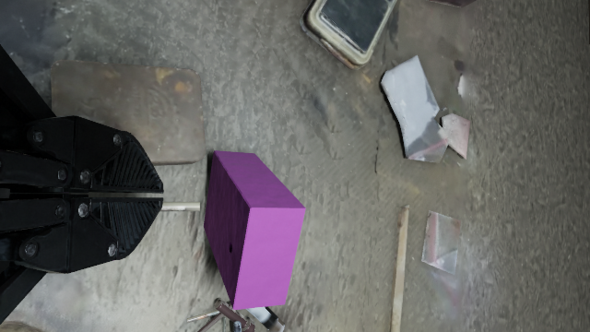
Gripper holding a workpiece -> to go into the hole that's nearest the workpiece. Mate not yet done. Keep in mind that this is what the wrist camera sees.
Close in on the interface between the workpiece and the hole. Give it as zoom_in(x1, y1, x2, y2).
zoom_in(130, 150, 260, 280)
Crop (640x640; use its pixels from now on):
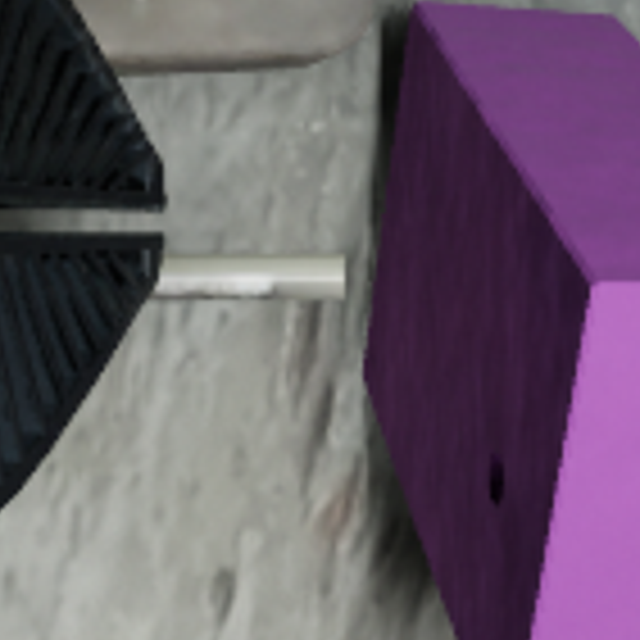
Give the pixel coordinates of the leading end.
[344, 276]
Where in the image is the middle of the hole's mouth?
[496, 478]
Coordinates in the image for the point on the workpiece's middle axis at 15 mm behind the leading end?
[194, 278]
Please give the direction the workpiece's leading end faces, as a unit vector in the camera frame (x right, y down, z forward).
[0.97, 0.02, 0.24]
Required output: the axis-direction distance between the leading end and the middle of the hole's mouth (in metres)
0.0166 m
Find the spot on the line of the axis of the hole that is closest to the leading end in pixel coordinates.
[339, 484]
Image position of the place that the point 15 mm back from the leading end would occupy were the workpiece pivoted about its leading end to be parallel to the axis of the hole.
[195, 275]
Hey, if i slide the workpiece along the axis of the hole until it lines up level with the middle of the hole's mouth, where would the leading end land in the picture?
[498, 278]
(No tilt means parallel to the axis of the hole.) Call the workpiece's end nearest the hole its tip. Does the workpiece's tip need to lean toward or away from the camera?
It needs to lean away from the camera.
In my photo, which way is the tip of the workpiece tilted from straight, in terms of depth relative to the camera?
Toward the camera
